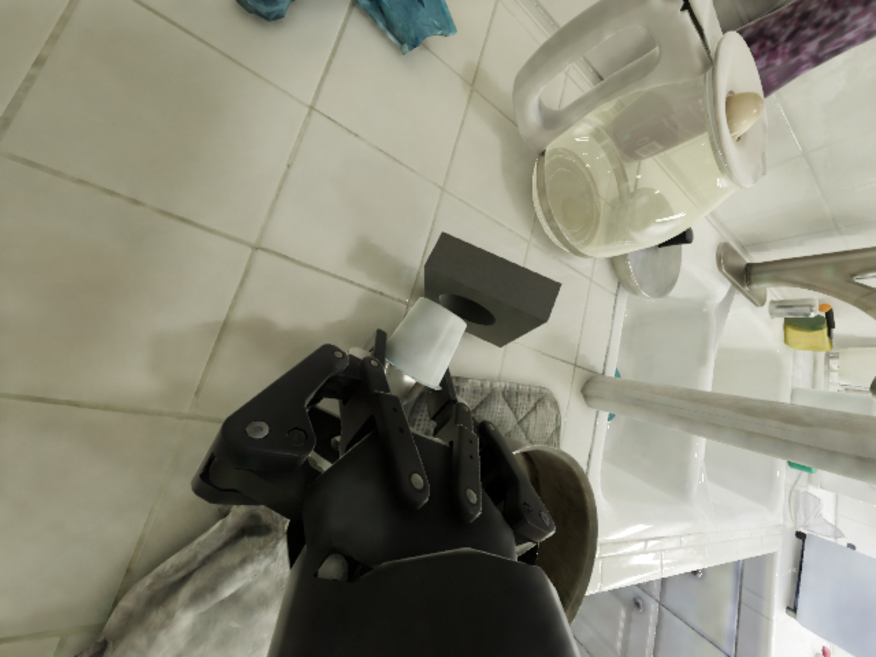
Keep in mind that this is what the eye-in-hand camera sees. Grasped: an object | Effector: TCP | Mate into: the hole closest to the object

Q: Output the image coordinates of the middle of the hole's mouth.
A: (466, 310)
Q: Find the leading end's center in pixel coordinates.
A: (443, 310)
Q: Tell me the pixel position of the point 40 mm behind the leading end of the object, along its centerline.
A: (412, 362)
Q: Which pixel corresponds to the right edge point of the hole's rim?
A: (494, 323)
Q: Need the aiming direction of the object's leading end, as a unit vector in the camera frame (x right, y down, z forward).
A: [0.51, -0.86, 0.04]
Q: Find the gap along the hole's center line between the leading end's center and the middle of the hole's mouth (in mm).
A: 7 mm
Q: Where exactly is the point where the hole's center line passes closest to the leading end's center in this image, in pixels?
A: (462, 319)
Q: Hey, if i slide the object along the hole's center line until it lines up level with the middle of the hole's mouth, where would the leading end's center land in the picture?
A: (448, 301)
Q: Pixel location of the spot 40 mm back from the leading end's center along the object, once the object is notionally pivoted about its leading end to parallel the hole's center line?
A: (417, 365)
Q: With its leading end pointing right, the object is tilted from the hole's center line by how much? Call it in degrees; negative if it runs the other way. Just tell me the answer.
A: 5.6
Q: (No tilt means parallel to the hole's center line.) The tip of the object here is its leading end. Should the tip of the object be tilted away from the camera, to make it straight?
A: Yes
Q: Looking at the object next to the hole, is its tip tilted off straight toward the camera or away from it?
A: Its tip is tilted off toward the camera.
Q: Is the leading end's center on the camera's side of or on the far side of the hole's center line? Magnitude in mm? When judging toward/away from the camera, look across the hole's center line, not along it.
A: Can't tell exactly from this view: somewhere between 9 mm to the camera's side and 3 mm to the far side. I'd look again from closer, or from another side.
